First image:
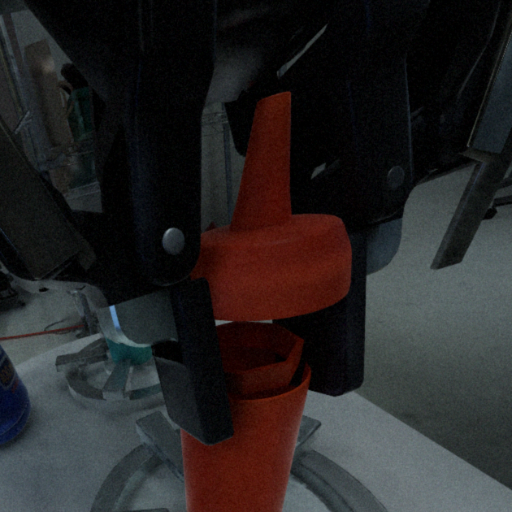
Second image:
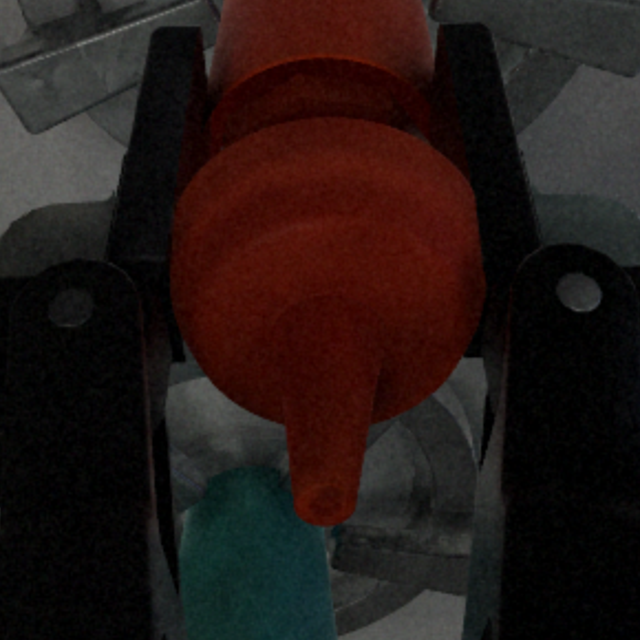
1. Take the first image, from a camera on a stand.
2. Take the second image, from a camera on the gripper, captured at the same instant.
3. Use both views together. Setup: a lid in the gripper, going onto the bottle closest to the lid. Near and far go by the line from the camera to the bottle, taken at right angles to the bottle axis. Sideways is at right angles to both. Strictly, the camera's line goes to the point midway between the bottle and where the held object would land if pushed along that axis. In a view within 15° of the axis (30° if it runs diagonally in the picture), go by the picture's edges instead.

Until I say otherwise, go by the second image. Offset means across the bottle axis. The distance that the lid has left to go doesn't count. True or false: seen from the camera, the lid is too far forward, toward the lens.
True

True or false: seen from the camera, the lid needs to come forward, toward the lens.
False
